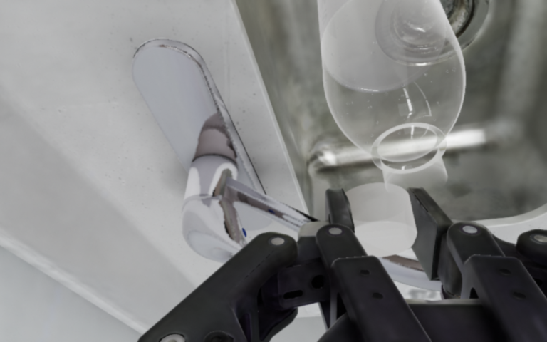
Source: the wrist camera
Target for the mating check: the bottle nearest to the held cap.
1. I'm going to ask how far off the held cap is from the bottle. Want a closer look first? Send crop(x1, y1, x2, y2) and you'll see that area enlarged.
crop(250, 60, 510, 320)
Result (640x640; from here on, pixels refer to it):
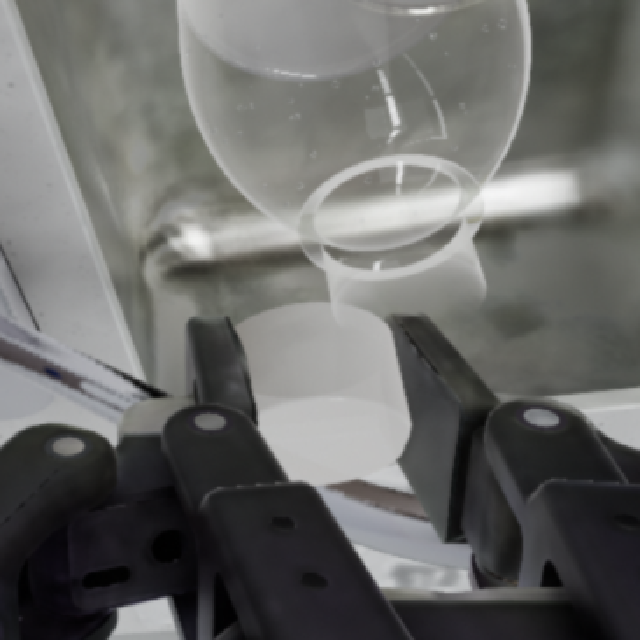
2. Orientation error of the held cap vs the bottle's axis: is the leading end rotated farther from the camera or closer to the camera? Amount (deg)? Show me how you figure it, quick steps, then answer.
Leading end at (303, 353)
10 mm back along its center line: (311, 404)
If it were straight, that would be at (311, 403)
The difference has a component of 0.6 px farther from the camera
At about 3.18 px/mm, that's 0.6 / 3.18 = 0.2 mm
Its back end leans asin(0.2 / 10) = 1° that way, so its leading end points closer to the camera
Answer: 1° closer
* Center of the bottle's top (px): (390, 226)
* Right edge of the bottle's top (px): (485, 208)
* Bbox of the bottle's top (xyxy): [298, 162, 485, 281]
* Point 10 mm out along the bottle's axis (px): (400, 268)
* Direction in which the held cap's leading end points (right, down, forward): [0.03, -0.79, 0.61]
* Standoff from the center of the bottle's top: 27.1 mm
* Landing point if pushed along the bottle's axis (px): (285, 233)
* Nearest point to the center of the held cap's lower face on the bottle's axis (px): (419, 347)
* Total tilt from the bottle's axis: 1°
